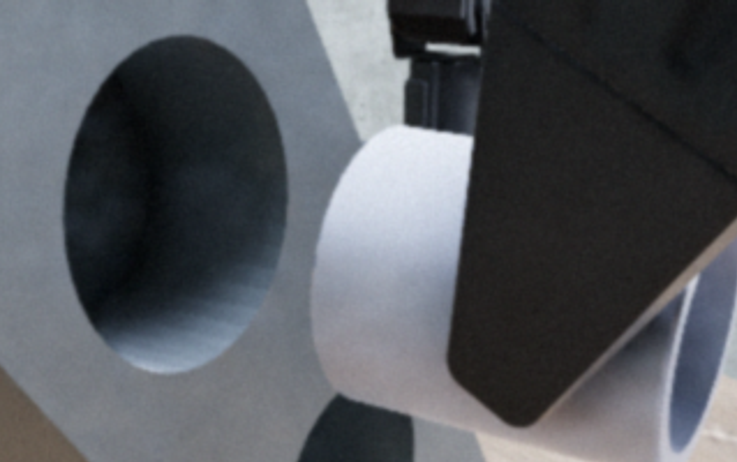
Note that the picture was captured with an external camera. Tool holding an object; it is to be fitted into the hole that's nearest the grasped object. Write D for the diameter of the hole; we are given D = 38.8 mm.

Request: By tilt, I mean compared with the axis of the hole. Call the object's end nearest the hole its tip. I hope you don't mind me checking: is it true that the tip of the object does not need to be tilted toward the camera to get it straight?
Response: Yes

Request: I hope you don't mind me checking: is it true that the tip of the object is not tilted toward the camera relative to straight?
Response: No

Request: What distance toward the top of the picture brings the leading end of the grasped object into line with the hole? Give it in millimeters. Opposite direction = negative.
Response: 2

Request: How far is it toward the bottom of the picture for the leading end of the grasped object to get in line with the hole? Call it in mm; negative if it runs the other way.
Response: -2

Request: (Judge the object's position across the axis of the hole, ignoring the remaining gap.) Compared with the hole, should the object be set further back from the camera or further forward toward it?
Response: Further forward

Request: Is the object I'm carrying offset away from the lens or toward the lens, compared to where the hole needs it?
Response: It's offset away from the lens.

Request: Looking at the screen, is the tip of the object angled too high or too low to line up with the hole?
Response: Too high

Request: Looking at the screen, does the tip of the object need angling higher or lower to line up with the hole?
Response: Lower

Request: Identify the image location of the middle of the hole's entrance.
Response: (189, 211)

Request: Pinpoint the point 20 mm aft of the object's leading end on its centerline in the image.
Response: (532, 298)

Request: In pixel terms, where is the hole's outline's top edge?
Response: (212, 40)

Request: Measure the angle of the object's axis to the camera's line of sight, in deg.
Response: 62.7

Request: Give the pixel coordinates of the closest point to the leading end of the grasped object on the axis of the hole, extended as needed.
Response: (322, 234)

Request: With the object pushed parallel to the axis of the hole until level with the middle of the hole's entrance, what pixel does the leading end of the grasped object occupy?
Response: (259, 243)

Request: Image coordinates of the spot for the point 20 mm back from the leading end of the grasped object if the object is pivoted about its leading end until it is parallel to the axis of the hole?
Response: (530, 293)

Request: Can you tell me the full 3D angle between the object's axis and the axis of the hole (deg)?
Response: 3.4
